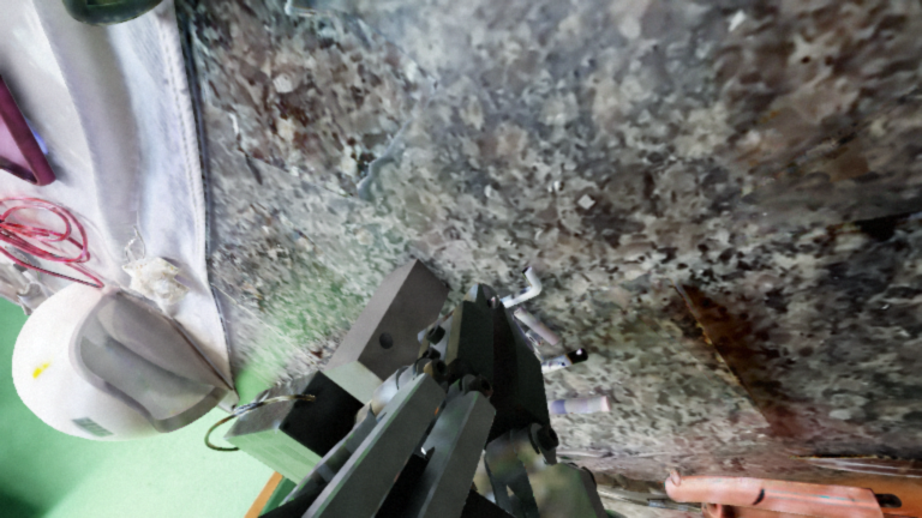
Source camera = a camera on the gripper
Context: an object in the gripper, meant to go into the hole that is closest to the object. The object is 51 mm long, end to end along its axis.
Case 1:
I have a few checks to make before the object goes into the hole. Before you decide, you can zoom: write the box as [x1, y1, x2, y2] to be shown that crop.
[320, 290, 450, 420]
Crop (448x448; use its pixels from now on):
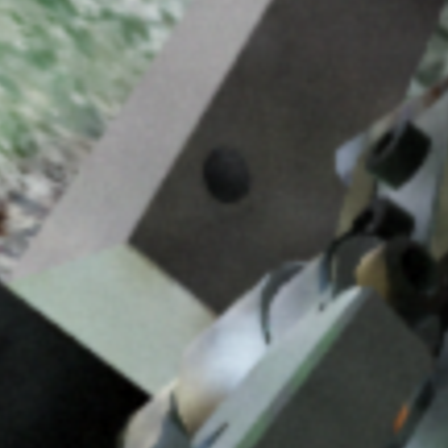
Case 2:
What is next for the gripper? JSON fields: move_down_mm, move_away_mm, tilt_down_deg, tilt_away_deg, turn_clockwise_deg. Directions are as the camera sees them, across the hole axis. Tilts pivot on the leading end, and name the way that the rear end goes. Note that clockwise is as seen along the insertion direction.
{"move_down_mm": -5.1, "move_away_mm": -10.9, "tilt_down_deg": 10, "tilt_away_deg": 2, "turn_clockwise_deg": 0}
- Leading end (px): [353, 168]
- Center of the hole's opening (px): [227, 174]
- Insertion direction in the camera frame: [-0.72, 0.36, 0.59]
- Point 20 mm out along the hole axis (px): [317, 141]
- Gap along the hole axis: 13.4 mm
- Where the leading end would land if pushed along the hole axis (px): [294, 188]
